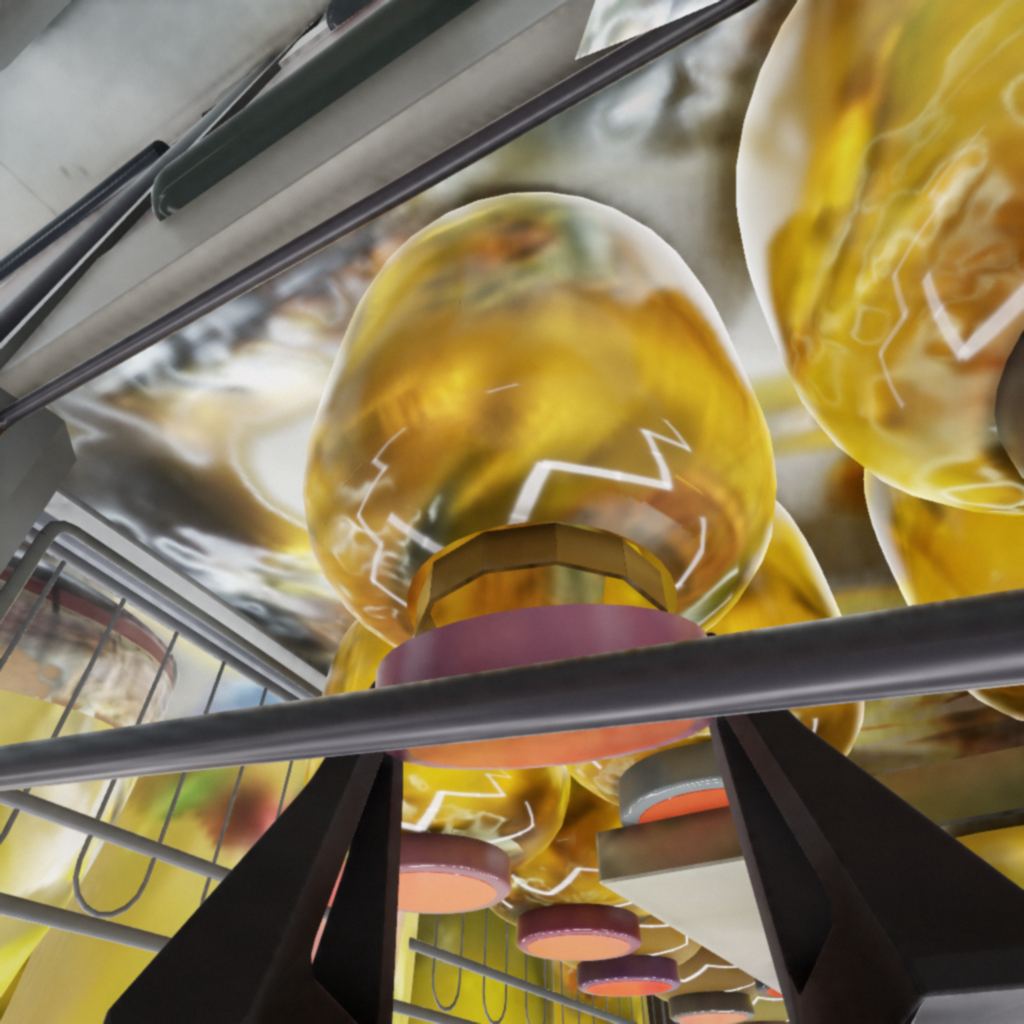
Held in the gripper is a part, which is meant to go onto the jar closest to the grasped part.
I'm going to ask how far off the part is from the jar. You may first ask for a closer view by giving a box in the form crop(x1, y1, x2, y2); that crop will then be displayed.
crop(300, 400, 800, 900)
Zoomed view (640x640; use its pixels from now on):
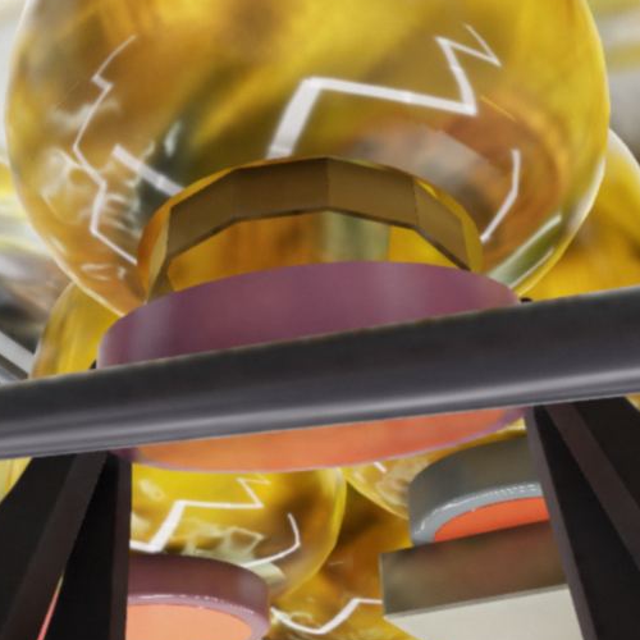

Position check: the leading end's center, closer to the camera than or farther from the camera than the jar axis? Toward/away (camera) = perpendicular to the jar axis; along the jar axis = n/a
closer

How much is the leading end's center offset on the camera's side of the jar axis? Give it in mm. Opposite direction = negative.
9

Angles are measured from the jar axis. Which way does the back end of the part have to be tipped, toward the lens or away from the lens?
Toward the lens

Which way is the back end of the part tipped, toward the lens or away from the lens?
Away from the lens

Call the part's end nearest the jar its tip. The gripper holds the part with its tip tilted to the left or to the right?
The tip is tilted to the left.

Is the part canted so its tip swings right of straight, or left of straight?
Left

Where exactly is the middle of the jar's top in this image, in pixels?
(311, 311)

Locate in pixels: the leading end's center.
(311, 343)

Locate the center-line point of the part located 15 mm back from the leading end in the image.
(321, 433)

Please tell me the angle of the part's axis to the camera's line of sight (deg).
73°

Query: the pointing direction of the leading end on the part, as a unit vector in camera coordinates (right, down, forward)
[-0.09, -0.86, 0.51]

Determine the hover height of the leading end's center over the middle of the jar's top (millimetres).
12 mm

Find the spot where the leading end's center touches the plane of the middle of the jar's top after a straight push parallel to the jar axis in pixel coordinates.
(309, 285)

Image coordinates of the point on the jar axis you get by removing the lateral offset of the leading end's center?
(313, 369)
